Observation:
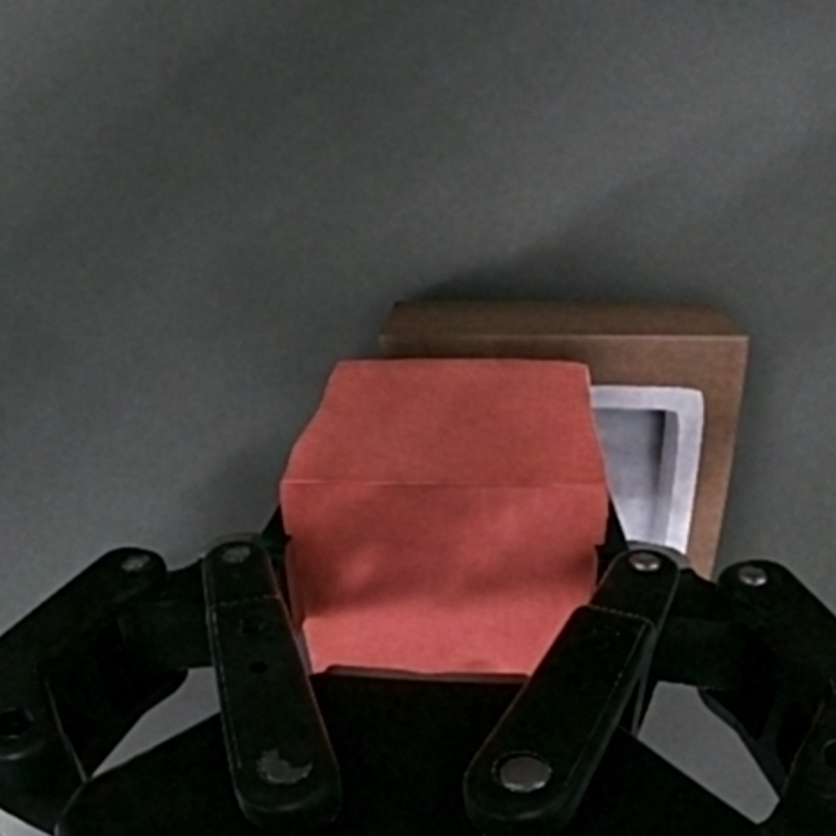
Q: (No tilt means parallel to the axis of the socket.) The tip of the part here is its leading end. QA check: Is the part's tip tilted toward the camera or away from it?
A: The tip is tilted 2.4° toward the camera.
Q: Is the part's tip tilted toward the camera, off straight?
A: Yes.
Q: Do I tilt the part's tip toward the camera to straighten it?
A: No.
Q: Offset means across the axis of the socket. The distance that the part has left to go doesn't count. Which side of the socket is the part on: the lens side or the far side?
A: the lens side
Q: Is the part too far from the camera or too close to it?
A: Too close to the camera, by 19.7 mm.
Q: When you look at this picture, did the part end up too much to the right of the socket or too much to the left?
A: left
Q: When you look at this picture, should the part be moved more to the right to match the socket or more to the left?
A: right
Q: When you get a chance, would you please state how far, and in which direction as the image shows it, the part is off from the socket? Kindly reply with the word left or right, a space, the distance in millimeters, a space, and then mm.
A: left 25.2 mm
